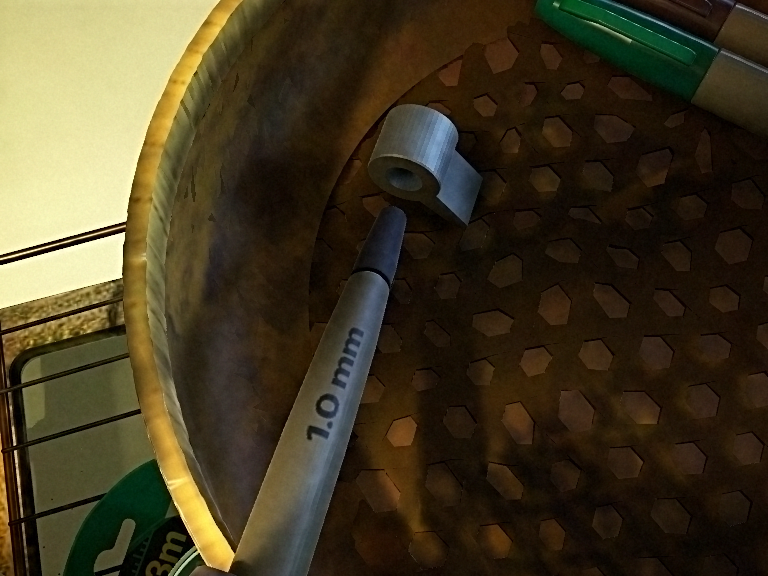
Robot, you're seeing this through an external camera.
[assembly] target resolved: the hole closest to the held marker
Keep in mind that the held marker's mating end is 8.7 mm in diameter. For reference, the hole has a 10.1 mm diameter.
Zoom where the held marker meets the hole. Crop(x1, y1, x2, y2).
crop(310, 120, 500, 310)
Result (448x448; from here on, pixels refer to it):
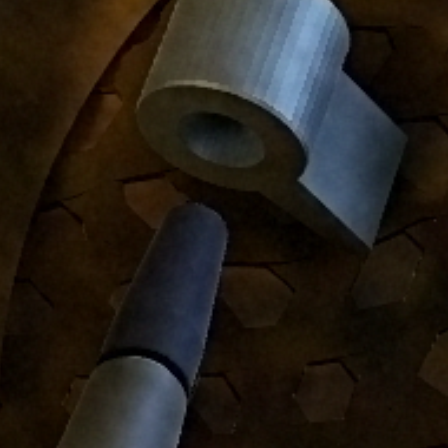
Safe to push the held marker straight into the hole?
No. Tilt the held marker's back end 21° away from the camera, pivoting on its leading end. Move the held marker 0.7 mm left and 2.4 mm away from the camera. Then push it straight in.
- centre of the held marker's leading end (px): (195, 227)
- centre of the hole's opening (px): (220, 140)
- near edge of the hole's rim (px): (229, 116)
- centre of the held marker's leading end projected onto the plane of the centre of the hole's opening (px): (231, 131)
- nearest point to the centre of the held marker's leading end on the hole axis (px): (185, 235)
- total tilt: 21°
